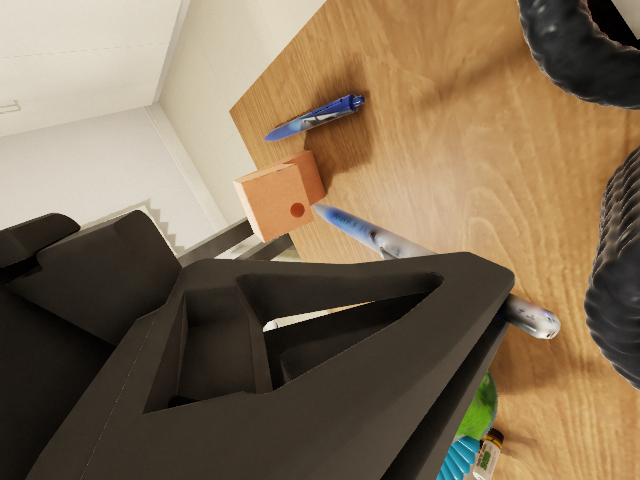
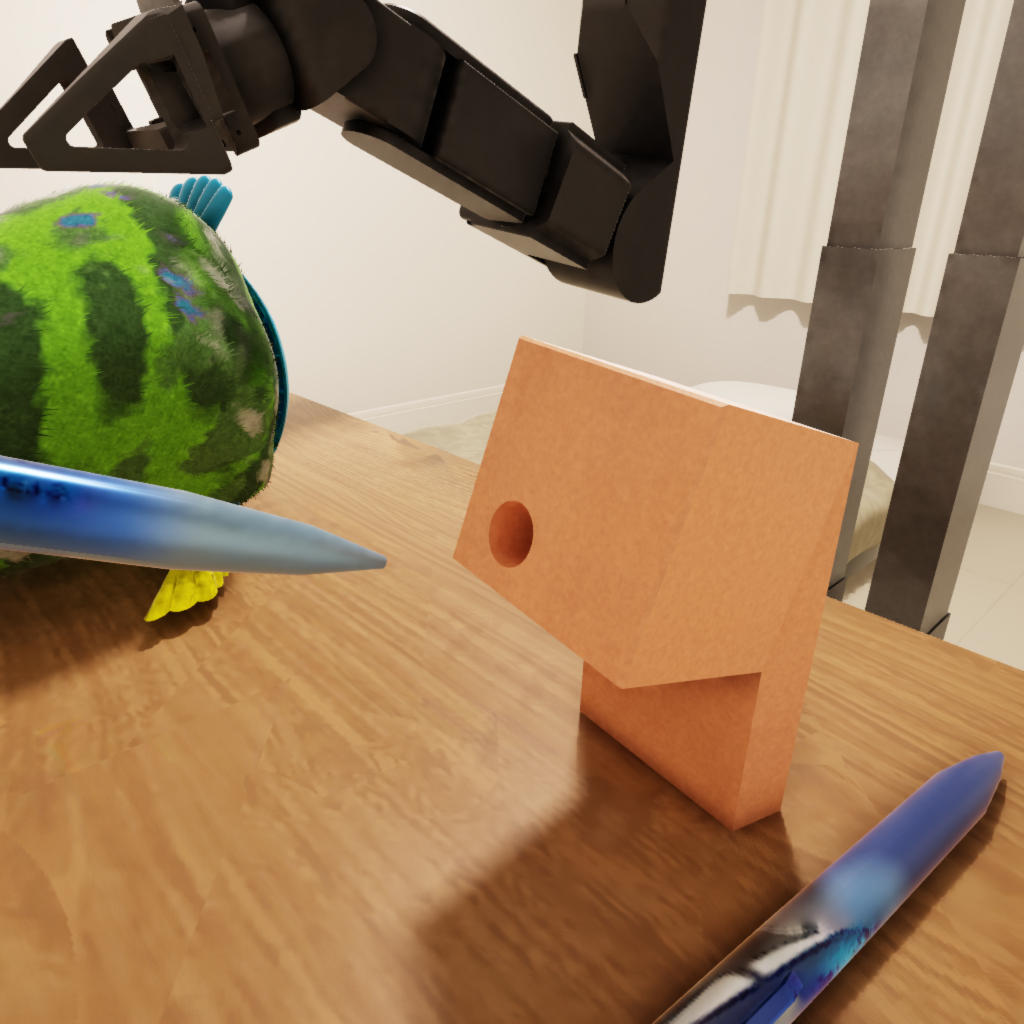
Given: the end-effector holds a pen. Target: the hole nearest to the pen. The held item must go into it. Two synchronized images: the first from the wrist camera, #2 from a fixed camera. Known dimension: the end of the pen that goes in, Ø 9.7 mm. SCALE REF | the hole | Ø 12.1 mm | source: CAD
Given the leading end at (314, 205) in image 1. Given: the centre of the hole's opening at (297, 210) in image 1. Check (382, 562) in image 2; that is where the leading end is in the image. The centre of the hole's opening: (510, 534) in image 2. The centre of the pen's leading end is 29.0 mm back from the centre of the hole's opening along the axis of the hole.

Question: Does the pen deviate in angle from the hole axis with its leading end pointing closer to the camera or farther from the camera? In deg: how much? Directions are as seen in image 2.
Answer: Farther, 1.6°
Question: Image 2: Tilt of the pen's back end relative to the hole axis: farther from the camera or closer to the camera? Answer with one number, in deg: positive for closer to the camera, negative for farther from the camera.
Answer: +1.6
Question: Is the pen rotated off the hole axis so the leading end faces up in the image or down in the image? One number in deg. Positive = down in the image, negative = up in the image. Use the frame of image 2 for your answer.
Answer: +5.8
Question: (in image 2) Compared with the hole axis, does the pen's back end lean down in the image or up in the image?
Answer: Up
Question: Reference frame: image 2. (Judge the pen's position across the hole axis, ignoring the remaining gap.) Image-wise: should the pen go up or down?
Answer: Up
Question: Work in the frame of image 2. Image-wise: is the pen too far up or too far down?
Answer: Too far down
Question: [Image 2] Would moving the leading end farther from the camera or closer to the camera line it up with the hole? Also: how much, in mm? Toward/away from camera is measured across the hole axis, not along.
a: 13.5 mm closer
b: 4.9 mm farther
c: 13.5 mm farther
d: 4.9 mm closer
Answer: b
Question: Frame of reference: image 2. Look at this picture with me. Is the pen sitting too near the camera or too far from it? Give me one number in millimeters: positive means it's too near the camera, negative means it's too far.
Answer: +4.9 mm
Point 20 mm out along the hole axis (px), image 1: (307, 214)
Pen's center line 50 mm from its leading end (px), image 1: (345, 221)
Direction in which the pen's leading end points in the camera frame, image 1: [-0.34, -0.29, 0.89]
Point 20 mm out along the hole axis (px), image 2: (417, 527)
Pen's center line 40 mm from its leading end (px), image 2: (87, 516)
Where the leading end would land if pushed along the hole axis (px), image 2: (526, 567)
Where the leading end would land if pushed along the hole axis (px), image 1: (298, 200)
